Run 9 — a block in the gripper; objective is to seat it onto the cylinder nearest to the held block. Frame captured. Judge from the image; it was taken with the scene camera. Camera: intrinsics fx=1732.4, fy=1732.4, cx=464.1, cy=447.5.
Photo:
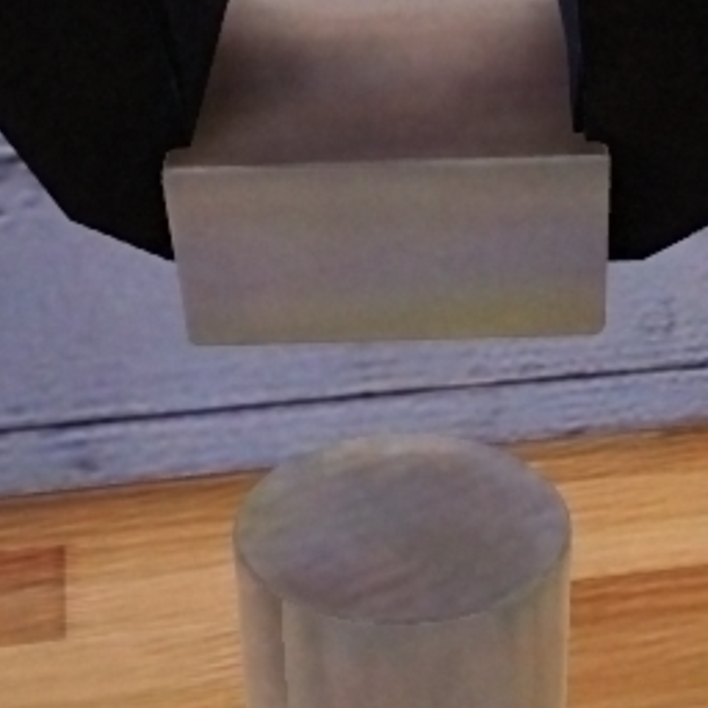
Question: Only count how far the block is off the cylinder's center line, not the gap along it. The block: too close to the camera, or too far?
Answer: Too close
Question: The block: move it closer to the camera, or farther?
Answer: Farther
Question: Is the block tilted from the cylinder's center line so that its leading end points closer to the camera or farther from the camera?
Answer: farther
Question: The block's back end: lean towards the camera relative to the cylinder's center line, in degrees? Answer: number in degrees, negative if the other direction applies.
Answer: 8
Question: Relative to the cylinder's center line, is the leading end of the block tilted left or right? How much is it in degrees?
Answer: right, 2°
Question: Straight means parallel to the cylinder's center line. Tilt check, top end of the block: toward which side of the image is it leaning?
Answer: Left
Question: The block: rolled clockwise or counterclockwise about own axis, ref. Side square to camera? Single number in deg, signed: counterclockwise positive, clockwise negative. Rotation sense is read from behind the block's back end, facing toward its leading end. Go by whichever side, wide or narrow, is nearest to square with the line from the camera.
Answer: -3
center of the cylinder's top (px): [402, 517]
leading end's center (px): [401, 229]
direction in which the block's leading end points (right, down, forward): [0.03, 0.77, 0.64]
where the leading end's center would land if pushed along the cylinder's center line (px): [407, 530]
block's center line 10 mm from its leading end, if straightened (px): [399, 104]
